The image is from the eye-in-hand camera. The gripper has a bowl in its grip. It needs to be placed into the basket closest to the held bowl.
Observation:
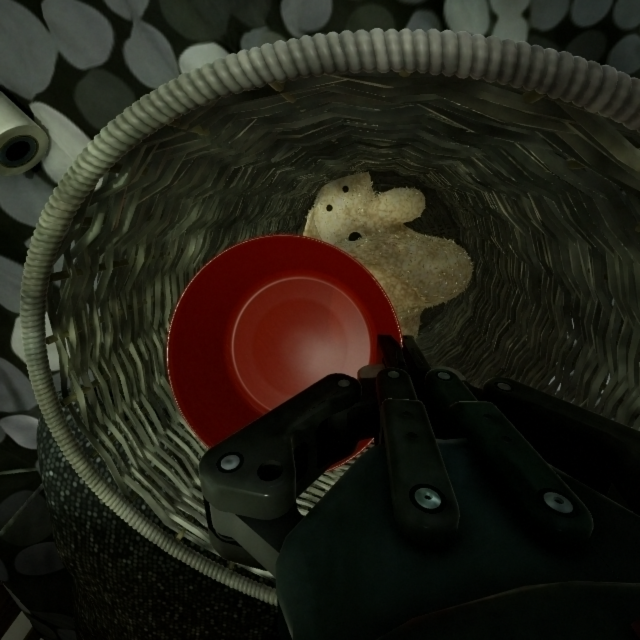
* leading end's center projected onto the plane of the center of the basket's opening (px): [304, 327]
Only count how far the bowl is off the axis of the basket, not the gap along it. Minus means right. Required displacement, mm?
-40.8 mm
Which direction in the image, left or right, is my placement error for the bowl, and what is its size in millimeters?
Left, 40.8 mm
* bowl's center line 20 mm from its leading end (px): [291, 351]
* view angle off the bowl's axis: 13°
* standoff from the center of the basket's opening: 28.7 mm
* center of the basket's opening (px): [363, 333]
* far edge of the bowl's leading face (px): [289, 422]
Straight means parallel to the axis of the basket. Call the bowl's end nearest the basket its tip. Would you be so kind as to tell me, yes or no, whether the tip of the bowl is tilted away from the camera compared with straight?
Yes
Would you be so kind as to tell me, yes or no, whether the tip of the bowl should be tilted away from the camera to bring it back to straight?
No
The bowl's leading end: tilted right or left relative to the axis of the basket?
right
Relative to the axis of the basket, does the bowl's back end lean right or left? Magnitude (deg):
6° left
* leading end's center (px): [299, 348]
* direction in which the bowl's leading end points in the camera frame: [0.16, -0.01, 0.99]
